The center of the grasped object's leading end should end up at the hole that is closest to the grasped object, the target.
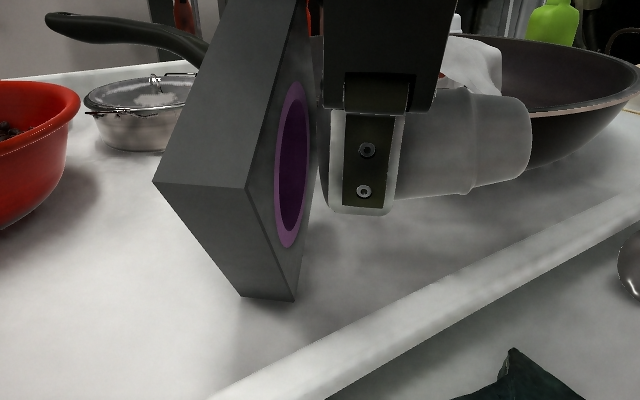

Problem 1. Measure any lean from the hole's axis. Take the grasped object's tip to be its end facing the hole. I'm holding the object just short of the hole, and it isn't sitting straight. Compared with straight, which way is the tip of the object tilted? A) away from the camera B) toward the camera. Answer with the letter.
A
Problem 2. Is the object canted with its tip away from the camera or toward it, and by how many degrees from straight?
Tip away from the camera, 3°
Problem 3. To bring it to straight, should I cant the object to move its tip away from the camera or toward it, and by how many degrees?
Tip toward the camera, 3°
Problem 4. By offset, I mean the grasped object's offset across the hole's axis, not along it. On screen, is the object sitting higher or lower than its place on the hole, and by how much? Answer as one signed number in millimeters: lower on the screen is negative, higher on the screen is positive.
+6.7 mm
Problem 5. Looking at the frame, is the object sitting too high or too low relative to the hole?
Too high
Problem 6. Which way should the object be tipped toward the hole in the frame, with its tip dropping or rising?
rising
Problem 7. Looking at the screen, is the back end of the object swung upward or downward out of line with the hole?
upward
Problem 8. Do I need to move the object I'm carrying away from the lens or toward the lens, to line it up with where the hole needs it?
I need to move it toward the lens.
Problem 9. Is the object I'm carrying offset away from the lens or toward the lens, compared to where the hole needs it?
It's offset away from the lens.
